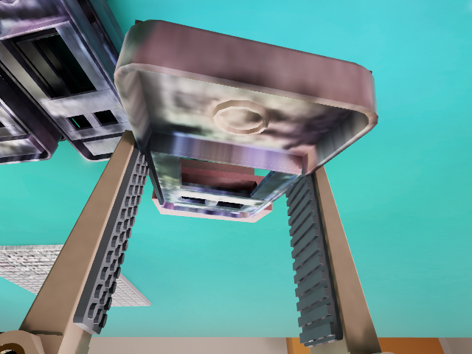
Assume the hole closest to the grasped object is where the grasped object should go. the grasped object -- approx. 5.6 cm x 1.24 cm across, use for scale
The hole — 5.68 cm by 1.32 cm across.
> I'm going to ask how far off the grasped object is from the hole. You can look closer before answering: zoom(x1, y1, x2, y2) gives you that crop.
zoom(60, 50, 310, 300)
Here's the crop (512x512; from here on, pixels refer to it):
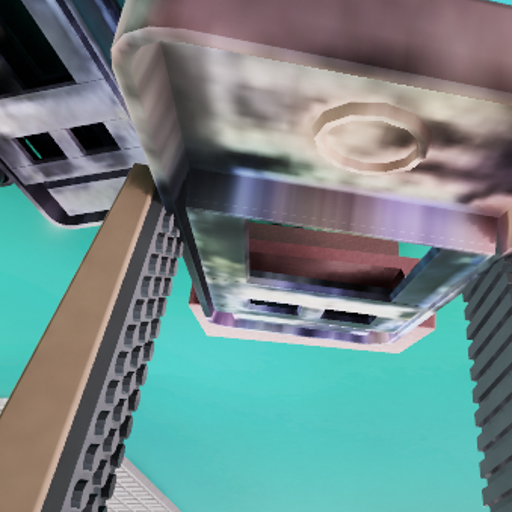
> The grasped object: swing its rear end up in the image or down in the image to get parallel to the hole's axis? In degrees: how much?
down, 1 deg
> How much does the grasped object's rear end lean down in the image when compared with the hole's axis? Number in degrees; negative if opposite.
-1
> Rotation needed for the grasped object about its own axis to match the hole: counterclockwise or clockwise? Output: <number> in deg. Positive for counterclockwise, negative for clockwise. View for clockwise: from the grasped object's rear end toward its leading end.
1
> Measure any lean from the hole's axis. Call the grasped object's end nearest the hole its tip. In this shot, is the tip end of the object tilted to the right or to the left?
It's tilted to the left.
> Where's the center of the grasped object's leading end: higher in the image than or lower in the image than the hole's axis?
lower
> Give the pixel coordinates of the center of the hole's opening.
(319, 278)
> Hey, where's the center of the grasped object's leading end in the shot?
(302, 318)
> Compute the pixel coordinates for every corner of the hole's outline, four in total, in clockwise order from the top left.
(233, 249), (405, 269), (403, 307), (227, 289)
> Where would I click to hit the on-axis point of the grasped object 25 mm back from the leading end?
(310, 298)
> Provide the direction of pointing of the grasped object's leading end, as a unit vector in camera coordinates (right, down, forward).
[-0.18, 0.31, 0.93]
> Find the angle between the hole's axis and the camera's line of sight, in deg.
16 deg
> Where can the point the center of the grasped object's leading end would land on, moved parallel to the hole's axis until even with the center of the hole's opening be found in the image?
(302, 319)
